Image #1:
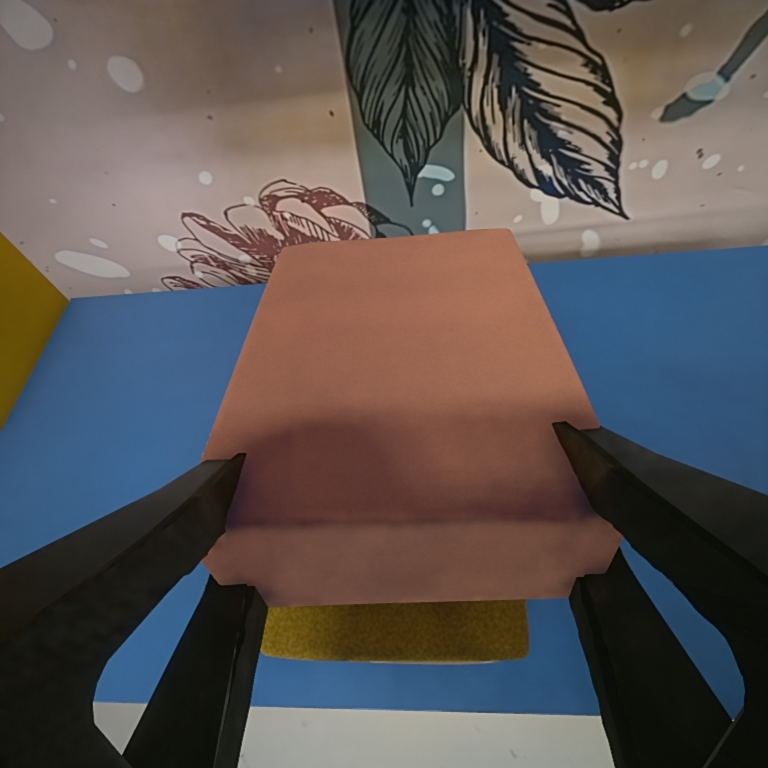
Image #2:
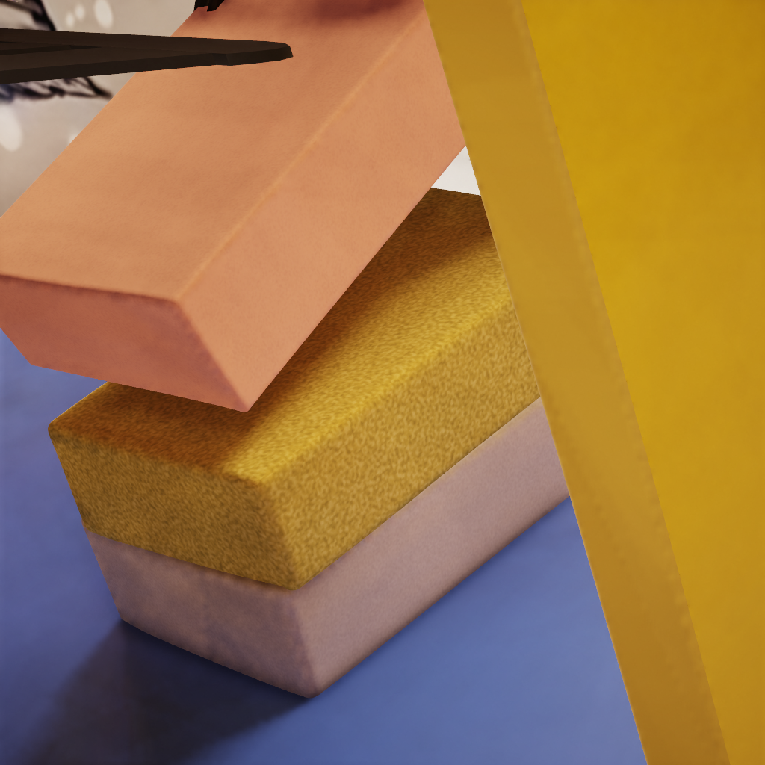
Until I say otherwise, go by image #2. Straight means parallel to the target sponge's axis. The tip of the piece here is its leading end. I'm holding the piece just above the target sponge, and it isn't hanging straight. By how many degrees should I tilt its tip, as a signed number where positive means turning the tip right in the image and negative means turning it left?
-12°

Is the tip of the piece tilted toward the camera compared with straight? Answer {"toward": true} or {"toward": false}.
{"toward": false}

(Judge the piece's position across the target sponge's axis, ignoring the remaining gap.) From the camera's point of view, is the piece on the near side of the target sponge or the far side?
The far side.

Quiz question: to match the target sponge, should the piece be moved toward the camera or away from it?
Toward it

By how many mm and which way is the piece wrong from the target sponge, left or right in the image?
4.4 mm left
